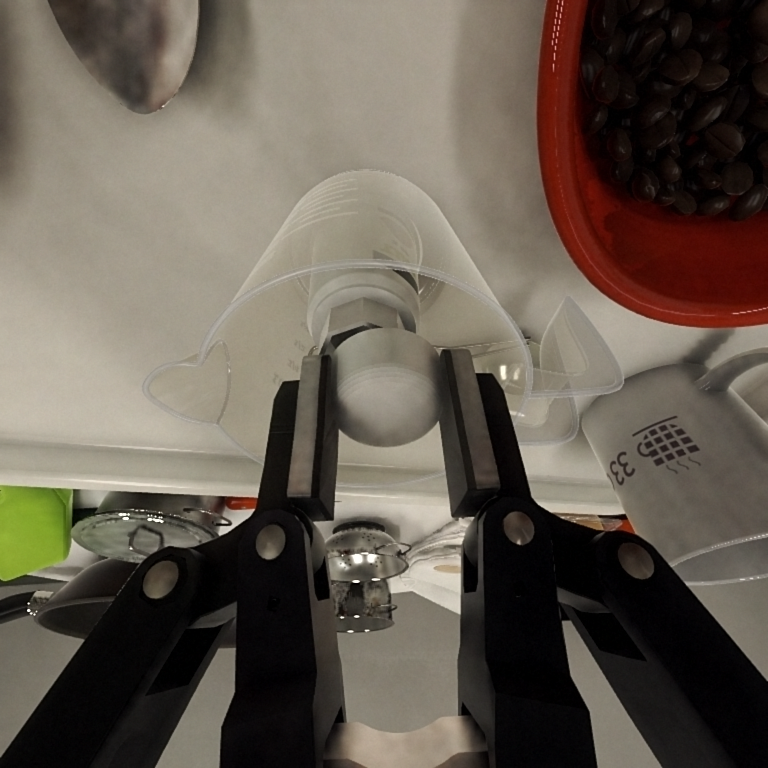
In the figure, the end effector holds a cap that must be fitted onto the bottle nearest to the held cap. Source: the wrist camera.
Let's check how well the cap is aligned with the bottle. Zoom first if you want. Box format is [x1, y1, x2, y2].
[230, 270, 460, 500]
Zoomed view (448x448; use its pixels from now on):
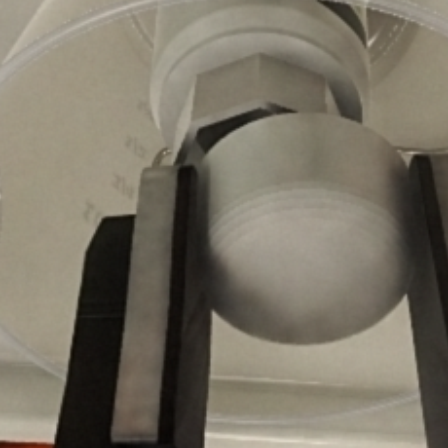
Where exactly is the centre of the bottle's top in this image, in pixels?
(260, 172)
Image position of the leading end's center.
(301, 206)
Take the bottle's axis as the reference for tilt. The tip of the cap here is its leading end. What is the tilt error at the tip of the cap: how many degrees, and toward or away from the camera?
3.2° away from the camera
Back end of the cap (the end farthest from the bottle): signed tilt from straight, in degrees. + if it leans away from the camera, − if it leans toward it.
-3.2°
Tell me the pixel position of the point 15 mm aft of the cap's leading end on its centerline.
(306, 283)
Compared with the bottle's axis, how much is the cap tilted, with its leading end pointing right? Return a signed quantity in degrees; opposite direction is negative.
-0.2
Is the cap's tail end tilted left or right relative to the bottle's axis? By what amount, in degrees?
right, 0.2°
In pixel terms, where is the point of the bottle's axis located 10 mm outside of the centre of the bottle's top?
(259, 221)
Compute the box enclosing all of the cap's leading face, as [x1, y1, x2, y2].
[190, 112, 413, 281]
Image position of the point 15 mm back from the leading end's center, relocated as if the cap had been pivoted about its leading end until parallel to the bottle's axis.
(305, 288)
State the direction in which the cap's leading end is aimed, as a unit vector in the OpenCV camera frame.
[-0.03, -0.68, 0.73]
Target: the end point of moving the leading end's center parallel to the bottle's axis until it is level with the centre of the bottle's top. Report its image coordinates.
(300, 181)
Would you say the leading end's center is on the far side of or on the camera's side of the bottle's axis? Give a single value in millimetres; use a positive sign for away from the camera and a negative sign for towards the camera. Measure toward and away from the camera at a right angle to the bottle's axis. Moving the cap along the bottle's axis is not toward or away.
1.9
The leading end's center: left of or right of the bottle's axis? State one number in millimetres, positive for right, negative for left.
6.0
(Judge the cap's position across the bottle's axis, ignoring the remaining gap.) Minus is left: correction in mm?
-6.0 mm
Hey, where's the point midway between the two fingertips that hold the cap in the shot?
(301, 199)
